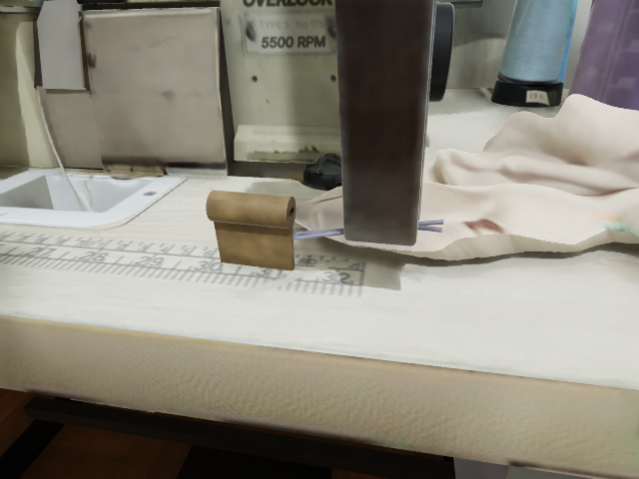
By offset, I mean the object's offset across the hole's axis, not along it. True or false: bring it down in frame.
False
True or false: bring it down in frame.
False
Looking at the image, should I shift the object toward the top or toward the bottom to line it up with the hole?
Shift it toward the top of the image.
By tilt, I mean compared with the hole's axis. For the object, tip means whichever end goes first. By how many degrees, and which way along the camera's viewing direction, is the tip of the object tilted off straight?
5° away from the camera
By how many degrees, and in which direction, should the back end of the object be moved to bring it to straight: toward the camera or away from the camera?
5°, away from the camera
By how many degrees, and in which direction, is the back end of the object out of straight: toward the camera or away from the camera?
5°, toward the camera
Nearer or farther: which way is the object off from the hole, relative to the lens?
Nearer
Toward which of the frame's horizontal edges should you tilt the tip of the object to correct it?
Toward the top edge
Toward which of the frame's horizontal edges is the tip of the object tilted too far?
Toward the bottom edge
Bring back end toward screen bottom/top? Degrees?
Toward screen bottom, 10°
